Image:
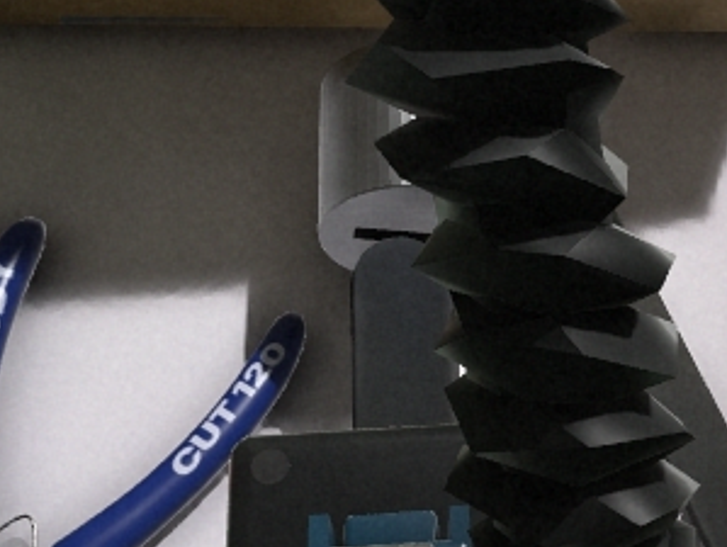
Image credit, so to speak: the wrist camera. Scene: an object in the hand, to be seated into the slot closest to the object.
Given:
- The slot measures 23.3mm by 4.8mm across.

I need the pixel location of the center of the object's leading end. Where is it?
[402, 239]

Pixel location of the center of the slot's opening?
[404, 236]

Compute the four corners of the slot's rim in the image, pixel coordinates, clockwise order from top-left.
[354, 227], [456, 235], [452, 246], [352, 238]

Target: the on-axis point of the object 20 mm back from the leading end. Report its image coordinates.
[404, 327]

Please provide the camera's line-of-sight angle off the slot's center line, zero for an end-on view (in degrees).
57°

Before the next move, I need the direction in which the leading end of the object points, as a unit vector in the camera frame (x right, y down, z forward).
[-0.06, -0.93, 0.37]

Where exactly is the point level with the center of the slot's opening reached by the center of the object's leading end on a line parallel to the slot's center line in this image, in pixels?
[401, 209]

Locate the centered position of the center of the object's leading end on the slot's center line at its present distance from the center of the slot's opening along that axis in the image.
[405, 266]

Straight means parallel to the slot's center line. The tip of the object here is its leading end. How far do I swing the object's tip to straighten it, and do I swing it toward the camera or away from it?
8°, away from the camera

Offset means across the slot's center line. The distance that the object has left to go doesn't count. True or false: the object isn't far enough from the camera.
True
